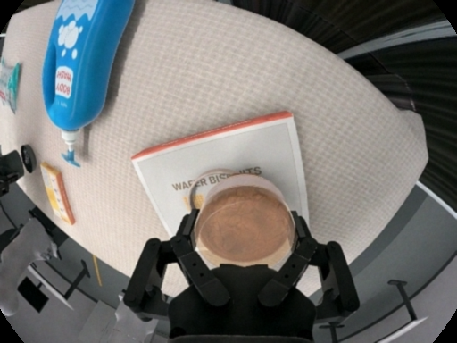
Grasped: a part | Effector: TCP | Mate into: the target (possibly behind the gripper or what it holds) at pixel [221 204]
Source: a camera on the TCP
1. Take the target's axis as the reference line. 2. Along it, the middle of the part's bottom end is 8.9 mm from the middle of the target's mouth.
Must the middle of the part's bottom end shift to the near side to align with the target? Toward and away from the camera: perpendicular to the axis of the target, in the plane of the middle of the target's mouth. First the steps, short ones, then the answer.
Leading end at (244, 205), target at (221, 204)
Gap along the axis ≈ 8.9 mm
Pushed straight in, it lands at (244, 201)
Its miss has a component of 7.3 px to the near side
Scale that way ≈ 0.72 px/mm
Offset = 7.3 / 0.72 = 10.1 mm
=> no
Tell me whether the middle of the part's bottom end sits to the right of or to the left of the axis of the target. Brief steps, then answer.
Leading end at (244, 205), target at (221, 204)
Gap along the axis ≈ 8.9 mm
Pushed straight in, it lands at (244, 201)
Its miss has a component of 21.7 px right
Scale that way ≈ 0.88 px/mm
Offset = 21.7 / 0.88 = 24.7 mm
=> right
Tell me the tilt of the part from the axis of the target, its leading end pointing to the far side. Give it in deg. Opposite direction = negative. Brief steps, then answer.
If it were straight, the part would be seen about 35° from end-on
It's seen about 28° from end-on
Its back end leans 35 - 28 = 7° to the near side, so its leading end points to the far side
=> 7
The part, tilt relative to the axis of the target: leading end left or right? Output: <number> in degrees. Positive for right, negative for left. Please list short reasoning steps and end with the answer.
Leading end at (244, 205)
50 mm back along its center line: (244, 233)
If it were straight, that would be at (241, 238)
The difference has a component of 2.1 px right
At about 1.17 px/mm, that's 2.1 / 1.17 = 1.8 mm
Its back end leans asin(1.8 / 50) = 2° that way, so its leading end points left
=> -2
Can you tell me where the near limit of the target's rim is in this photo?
(226, 174)
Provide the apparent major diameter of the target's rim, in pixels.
67
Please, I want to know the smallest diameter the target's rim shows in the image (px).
54
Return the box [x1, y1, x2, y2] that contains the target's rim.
[189, 174, 255, 229]
